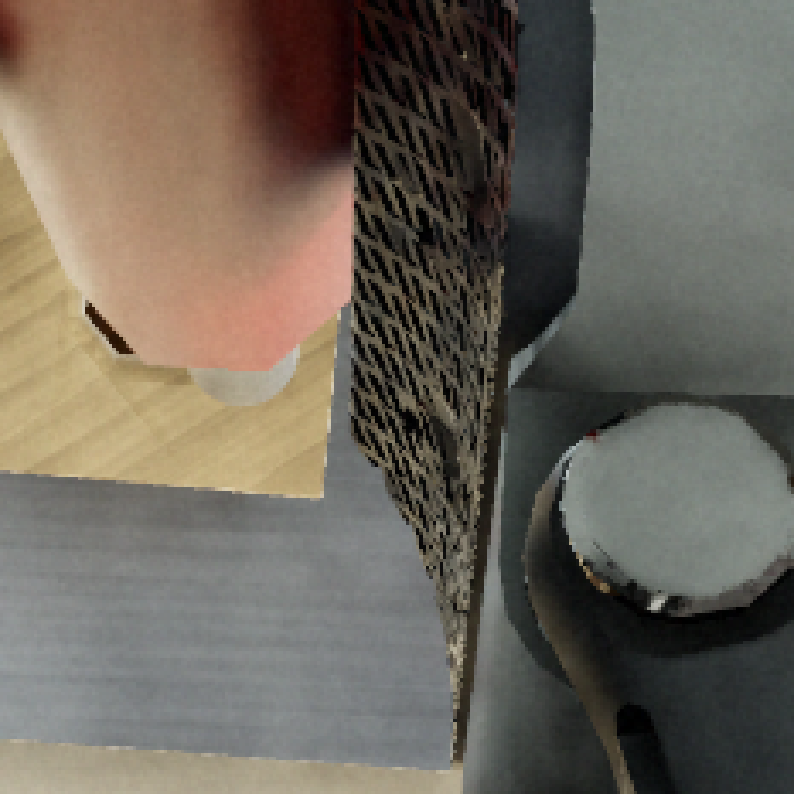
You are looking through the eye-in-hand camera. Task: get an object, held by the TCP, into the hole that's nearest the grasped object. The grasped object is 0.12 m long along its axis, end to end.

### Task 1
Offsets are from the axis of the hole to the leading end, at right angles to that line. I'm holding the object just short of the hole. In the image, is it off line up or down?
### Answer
down
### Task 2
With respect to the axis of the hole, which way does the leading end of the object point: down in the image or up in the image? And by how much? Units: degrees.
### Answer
Down, 10.5°
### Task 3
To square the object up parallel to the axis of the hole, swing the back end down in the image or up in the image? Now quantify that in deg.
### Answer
Down, 10.5°
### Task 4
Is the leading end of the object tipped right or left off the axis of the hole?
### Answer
Right
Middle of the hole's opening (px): (152, 293)
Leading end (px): (242, 351)
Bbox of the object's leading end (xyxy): [186, 297, 298, 407]
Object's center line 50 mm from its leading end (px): (209, 190)
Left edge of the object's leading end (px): (185, 353)
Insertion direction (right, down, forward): [-0.18, -0.02, 0.98]
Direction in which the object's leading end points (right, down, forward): [-0.04, 0.16, 0.99]
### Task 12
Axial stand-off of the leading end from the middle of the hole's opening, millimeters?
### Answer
Hard to tell from nearly end-on: roughly 3 to 29 mm. A side view would settle it.
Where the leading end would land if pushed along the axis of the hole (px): (226, 352)
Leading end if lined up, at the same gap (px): (164, 289)
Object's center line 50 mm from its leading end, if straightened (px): (334, 345)
